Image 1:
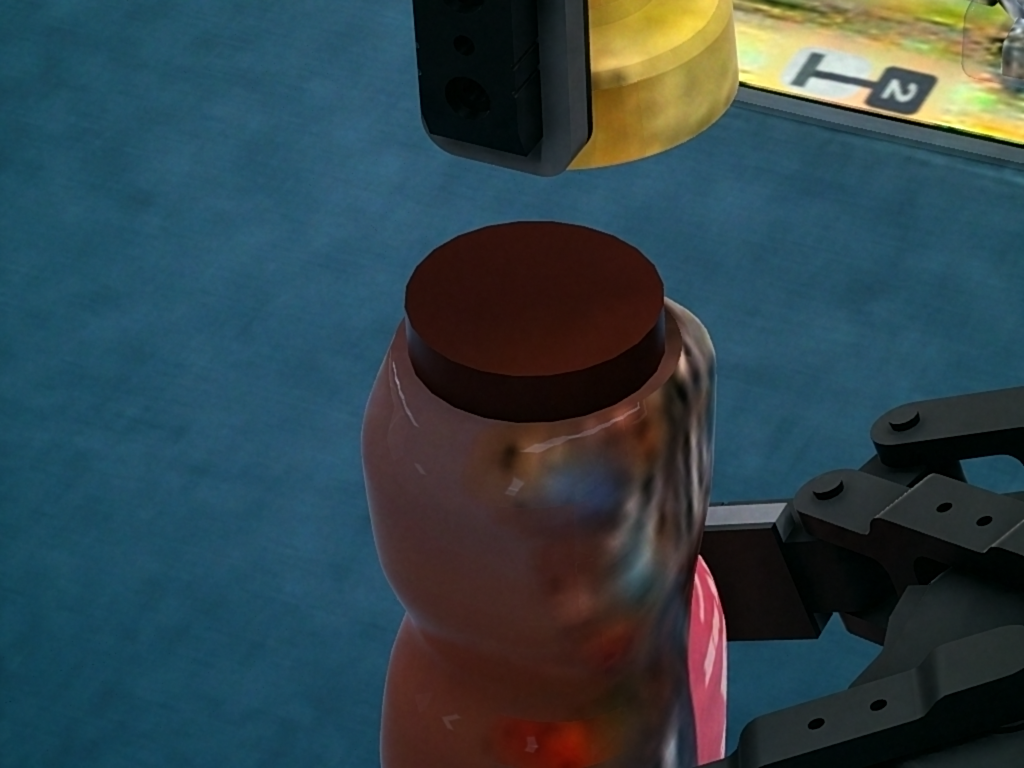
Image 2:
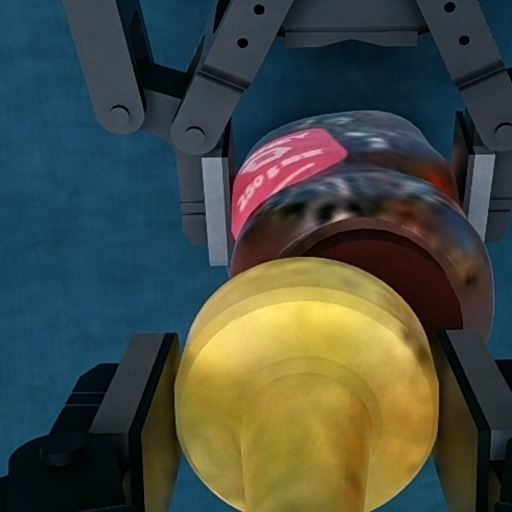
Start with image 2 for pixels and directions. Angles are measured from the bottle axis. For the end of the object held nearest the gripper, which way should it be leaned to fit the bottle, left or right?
right

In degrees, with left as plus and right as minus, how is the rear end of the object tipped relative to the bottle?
+1.7°

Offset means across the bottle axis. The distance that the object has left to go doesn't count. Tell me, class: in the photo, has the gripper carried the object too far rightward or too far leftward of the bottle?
It has carried it too far leftward.

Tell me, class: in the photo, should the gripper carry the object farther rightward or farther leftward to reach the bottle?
It should carry it farther rightward.

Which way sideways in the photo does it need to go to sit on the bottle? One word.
right

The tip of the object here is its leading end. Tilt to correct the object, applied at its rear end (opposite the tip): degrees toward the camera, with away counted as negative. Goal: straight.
3.5°

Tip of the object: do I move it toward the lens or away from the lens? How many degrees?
Away from the lens, 3.5°

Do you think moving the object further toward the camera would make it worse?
Yes

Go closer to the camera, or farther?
Farther.
